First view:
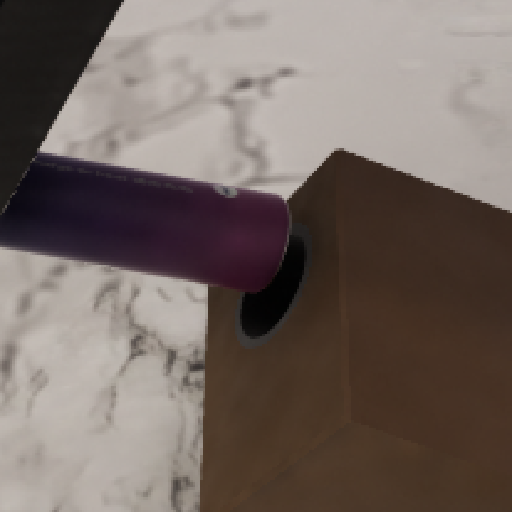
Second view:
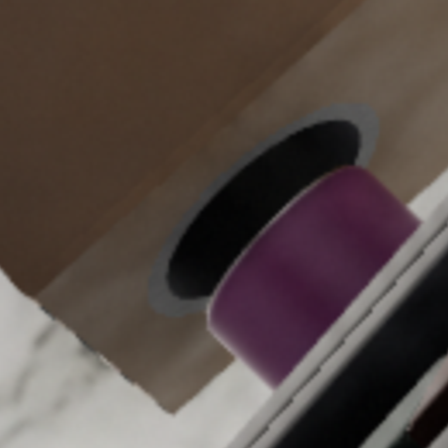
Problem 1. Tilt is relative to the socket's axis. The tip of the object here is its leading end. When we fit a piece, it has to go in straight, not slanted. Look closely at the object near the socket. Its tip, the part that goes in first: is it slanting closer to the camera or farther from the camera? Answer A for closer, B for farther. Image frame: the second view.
A
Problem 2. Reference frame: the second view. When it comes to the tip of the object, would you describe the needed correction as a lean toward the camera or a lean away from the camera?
Away
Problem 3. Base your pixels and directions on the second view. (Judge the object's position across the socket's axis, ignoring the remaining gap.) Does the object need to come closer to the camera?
No.
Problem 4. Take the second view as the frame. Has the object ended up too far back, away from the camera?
No
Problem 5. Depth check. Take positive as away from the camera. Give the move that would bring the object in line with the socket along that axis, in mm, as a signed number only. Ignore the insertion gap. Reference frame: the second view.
+5
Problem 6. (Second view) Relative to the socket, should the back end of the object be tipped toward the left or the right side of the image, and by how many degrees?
Toward the left side, 4 degrees
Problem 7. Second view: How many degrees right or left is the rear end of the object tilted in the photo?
4° right.
